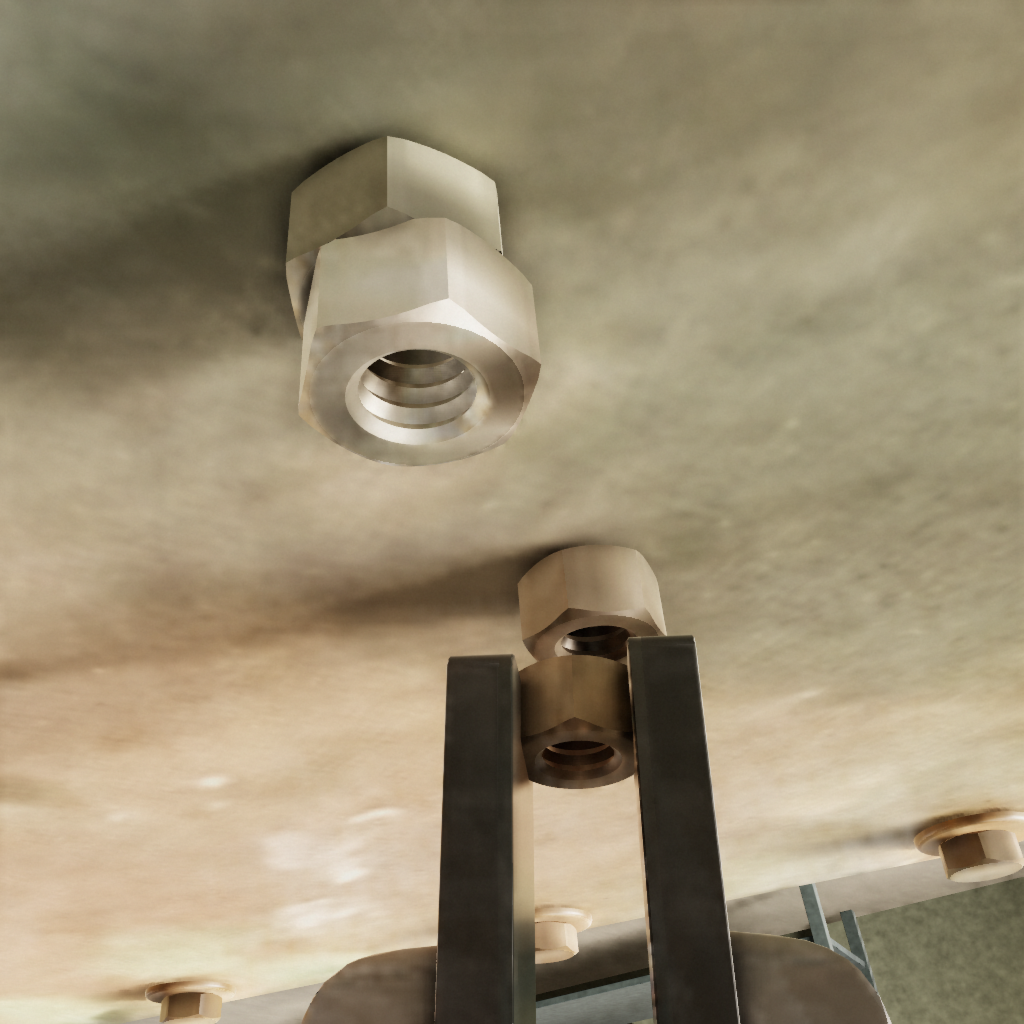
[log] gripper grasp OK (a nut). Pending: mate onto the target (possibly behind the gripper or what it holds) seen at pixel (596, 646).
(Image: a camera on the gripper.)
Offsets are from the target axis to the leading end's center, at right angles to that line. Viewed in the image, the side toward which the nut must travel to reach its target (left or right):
Right
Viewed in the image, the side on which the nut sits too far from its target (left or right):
Left
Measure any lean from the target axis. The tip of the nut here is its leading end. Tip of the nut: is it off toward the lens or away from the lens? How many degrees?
Away from the lens, 5°
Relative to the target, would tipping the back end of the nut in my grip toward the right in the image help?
Yes
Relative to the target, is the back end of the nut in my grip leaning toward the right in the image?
No
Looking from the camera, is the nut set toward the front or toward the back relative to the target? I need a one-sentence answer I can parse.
It is set toward the back.
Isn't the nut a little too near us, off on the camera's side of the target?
No
